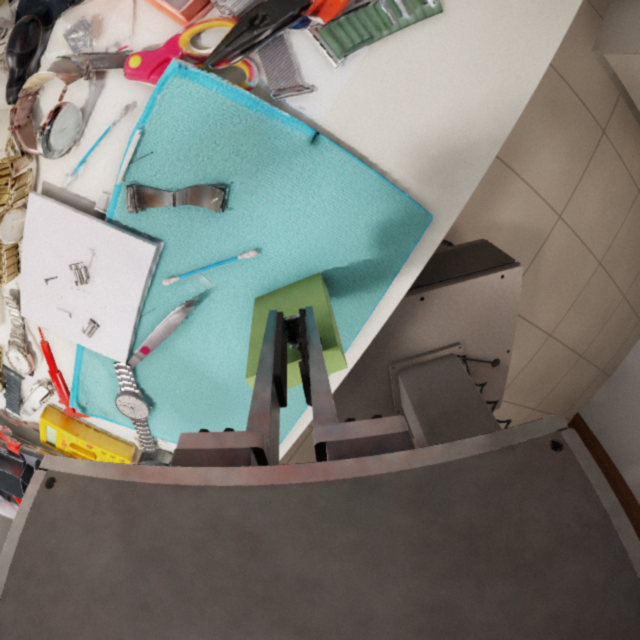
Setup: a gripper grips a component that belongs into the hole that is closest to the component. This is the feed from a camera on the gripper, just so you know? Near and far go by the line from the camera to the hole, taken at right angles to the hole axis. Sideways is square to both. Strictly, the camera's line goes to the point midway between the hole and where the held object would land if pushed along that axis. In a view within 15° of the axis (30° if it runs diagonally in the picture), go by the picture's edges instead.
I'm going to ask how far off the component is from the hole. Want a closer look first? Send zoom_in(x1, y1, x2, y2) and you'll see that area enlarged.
zoom_in(250, 260, 350, 360)
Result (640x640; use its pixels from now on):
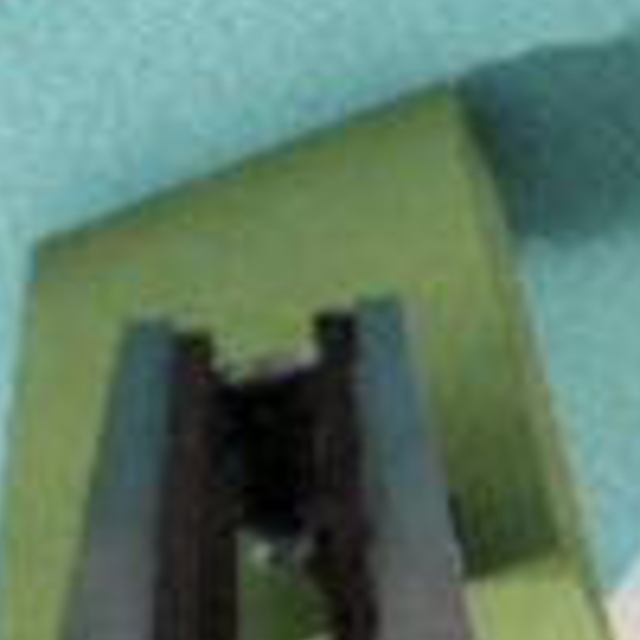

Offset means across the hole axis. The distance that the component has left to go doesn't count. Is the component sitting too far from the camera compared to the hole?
Yes

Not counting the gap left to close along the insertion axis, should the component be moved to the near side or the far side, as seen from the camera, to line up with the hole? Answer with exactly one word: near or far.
near

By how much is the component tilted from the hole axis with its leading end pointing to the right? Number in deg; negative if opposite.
-10

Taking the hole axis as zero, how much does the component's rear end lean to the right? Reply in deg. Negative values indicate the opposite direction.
10

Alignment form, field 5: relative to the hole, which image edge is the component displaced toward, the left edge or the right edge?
Left edge
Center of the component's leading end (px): (301, 551)
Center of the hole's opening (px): (379, 553)
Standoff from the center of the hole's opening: 1 mm
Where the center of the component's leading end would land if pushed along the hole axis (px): (308, 564)
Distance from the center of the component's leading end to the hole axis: 6 mm
